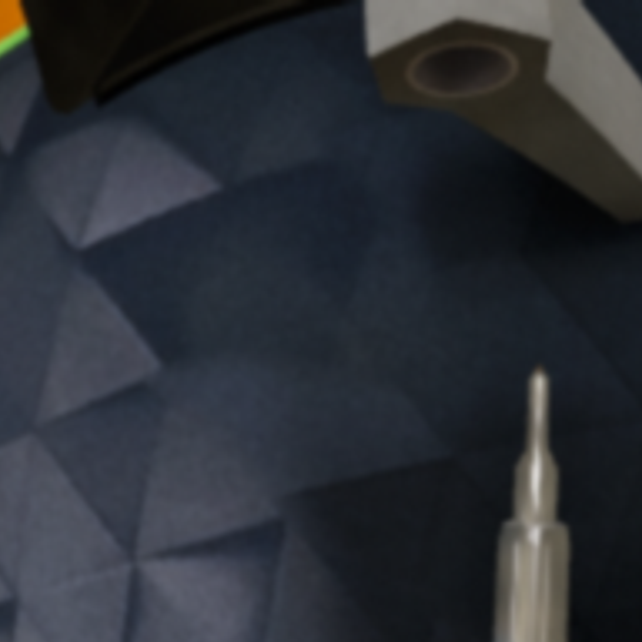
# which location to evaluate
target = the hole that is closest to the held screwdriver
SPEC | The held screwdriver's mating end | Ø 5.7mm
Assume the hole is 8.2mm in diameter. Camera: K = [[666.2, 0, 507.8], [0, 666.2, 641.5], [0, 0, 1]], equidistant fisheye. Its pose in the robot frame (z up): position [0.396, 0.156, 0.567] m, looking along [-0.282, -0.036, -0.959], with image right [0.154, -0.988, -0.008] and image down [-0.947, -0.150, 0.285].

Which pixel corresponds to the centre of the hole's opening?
(462, 70)

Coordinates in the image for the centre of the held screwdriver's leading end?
(539, 365)

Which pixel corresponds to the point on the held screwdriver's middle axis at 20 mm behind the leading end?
(532, 573)

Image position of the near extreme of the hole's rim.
(457, 46)

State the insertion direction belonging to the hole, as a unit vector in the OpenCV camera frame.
[-0.09, -0.95, -0.28]

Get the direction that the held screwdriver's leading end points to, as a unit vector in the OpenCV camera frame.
[0.03, -0.96, -0.27]

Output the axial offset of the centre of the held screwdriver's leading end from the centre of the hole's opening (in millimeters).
25.9 mm

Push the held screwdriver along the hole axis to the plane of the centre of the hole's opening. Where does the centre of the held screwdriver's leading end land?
(514, 123)

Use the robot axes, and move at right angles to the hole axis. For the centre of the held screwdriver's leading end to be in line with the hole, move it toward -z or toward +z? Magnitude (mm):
+z, 11.2 mm

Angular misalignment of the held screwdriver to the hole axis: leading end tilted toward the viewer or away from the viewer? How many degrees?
away, 1°

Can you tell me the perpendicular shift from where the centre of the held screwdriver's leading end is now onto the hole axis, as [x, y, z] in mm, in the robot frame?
[-1.0, 4.2, 11.2]

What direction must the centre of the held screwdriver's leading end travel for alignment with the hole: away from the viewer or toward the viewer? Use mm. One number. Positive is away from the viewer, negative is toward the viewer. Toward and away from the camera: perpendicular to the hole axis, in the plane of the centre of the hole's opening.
-11.3

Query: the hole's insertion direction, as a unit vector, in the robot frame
[0.97, 0.24, 0.00]

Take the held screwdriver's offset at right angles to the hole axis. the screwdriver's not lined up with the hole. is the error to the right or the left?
to the right

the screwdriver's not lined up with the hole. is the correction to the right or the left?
to the left

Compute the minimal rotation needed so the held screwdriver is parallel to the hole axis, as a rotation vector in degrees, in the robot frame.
[0, -1, 7]

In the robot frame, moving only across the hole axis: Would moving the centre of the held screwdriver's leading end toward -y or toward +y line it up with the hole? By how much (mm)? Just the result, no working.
+y, 4.2 mm

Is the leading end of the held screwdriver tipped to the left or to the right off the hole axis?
right
